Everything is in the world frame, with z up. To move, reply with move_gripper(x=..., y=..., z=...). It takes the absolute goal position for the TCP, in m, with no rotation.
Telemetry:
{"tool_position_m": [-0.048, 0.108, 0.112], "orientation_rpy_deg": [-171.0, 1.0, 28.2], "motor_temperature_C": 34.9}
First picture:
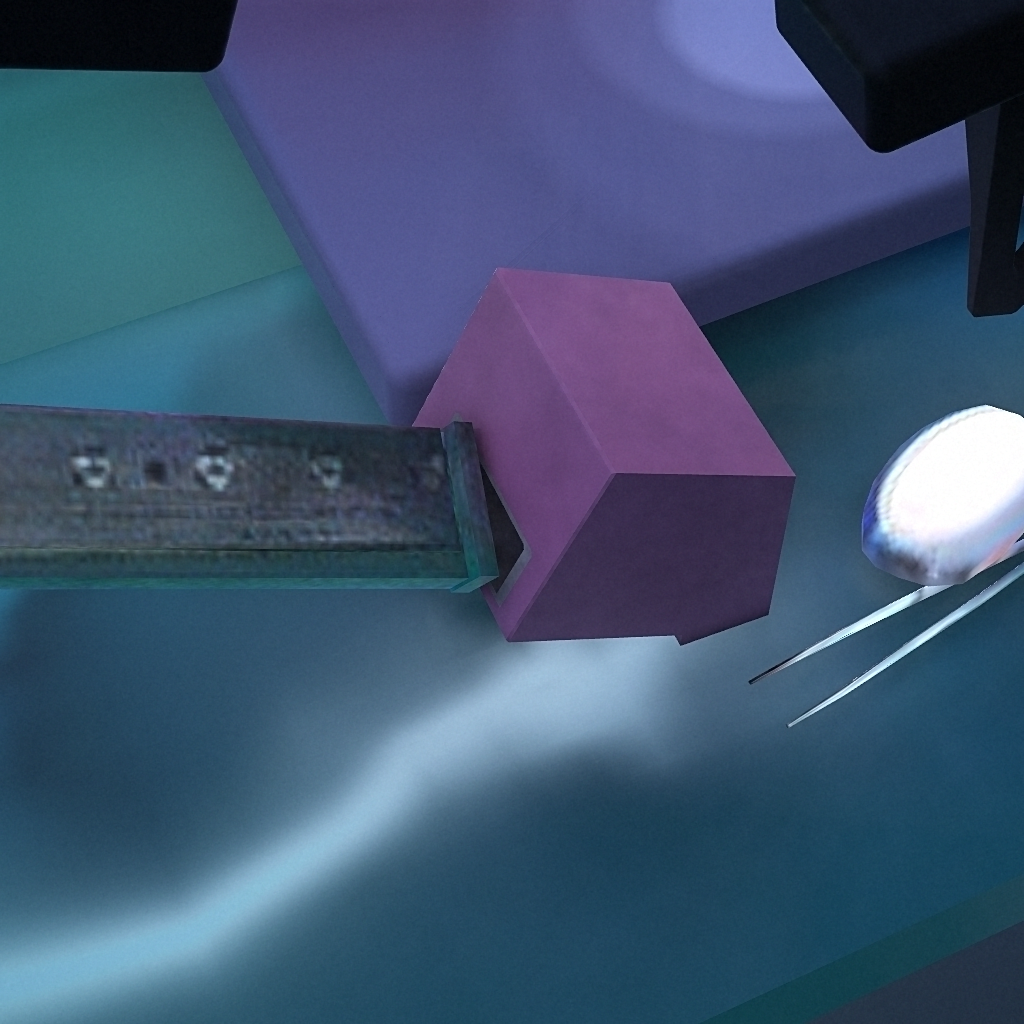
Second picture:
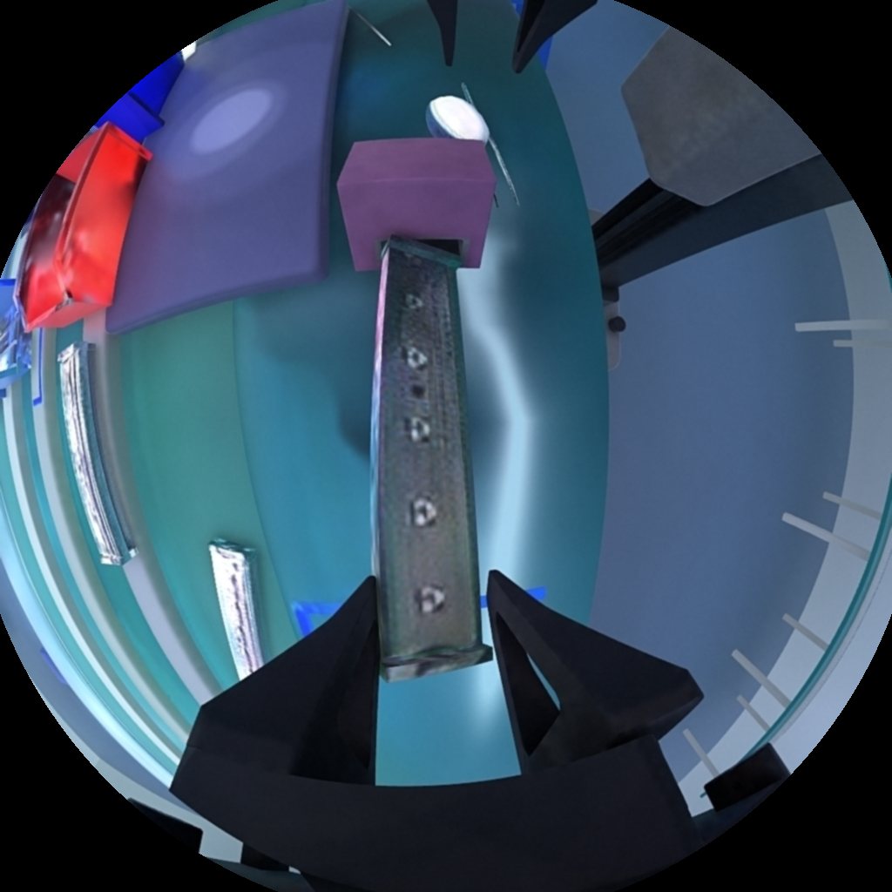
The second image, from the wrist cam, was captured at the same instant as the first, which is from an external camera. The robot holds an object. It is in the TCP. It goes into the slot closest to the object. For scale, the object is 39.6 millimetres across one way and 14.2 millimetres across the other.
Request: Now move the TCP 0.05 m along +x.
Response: move_gripper(x=0.002, y=0.108, z=0.112)
